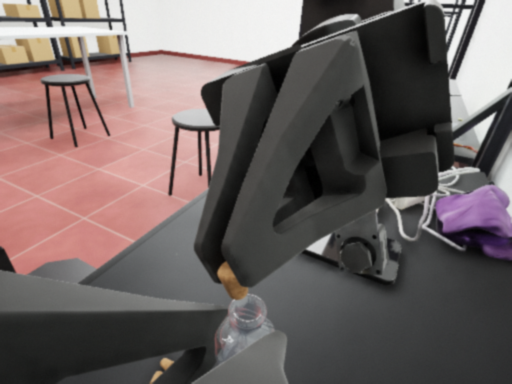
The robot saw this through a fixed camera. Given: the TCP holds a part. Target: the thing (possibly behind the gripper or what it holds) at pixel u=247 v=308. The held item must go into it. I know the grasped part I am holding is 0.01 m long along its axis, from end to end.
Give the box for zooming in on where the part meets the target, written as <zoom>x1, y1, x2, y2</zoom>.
<zoom>190, 260, 290, 360</zoom>
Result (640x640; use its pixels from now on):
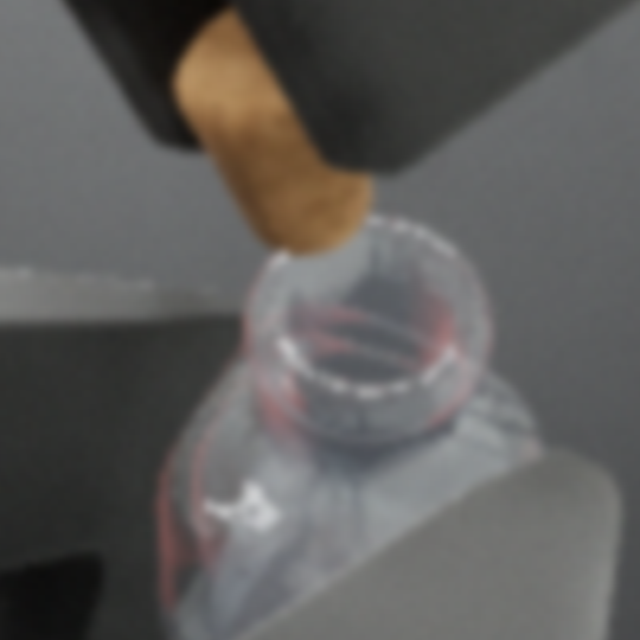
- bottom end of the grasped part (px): (312, 217)
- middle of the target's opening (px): (370, 307)
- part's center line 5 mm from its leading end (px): (290, 133)
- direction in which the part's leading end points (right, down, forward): [0.16, 0.87, 0.46]
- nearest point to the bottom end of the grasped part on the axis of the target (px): (371, 289)
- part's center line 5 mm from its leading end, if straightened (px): (315, 137)
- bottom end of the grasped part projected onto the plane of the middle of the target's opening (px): (311, 235)

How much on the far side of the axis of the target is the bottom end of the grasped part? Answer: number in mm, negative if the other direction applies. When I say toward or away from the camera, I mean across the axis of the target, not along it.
3.6

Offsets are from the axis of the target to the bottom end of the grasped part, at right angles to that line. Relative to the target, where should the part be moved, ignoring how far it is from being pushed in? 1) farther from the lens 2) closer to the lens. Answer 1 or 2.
2

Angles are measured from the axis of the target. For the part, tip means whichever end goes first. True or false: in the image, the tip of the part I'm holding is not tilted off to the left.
True

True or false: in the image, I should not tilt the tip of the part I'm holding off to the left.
False

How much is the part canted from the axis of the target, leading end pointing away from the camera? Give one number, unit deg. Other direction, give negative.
-3
